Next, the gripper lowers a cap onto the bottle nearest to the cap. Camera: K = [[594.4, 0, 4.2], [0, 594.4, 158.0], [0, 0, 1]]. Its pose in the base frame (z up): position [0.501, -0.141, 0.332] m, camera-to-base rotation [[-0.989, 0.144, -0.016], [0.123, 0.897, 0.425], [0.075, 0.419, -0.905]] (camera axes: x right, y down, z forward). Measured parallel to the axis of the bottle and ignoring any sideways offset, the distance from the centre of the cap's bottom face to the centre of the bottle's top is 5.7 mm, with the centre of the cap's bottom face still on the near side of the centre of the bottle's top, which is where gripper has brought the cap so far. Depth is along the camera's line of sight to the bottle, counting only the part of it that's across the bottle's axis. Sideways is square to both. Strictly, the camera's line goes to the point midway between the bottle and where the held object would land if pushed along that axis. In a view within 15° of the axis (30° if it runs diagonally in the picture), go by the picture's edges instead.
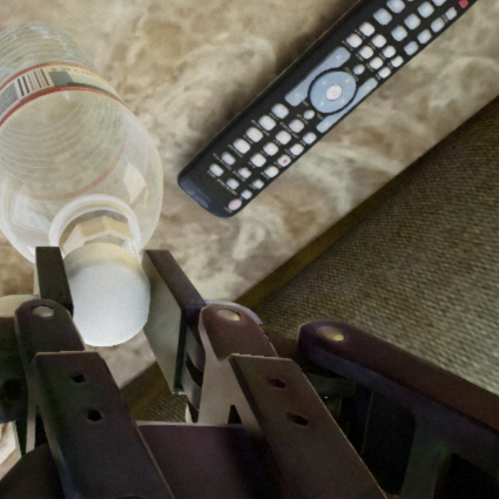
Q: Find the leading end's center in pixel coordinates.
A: [98, 287]
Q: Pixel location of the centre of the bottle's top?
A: [104, 261]
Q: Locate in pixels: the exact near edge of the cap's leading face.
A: [82, 245]
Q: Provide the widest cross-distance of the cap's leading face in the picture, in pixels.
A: 95 px
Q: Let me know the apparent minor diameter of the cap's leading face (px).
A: 88 px
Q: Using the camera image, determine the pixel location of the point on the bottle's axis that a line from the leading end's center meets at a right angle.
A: [109, 273]
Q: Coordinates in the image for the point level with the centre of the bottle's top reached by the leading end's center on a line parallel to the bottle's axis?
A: [94, 275]
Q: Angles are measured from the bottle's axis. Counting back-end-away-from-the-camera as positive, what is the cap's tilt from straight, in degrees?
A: -14 degrees
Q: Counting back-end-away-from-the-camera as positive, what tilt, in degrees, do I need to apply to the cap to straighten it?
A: 14 degrees
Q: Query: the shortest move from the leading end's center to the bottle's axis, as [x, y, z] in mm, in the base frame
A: [-3.3, -4.2, 0.0]
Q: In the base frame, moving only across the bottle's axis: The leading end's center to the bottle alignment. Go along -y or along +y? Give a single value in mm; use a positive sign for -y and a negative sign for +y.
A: 4.2
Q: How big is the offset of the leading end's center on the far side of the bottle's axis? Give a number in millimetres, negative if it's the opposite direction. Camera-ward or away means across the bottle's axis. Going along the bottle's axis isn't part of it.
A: 3.3
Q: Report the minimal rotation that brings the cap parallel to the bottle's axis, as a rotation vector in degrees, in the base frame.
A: [-14, -2, 0]
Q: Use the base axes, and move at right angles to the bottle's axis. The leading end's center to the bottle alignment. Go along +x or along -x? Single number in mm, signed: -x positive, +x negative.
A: 3.3
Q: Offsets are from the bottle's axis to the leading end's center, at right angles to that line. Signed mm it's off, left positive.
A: 4.2 mm
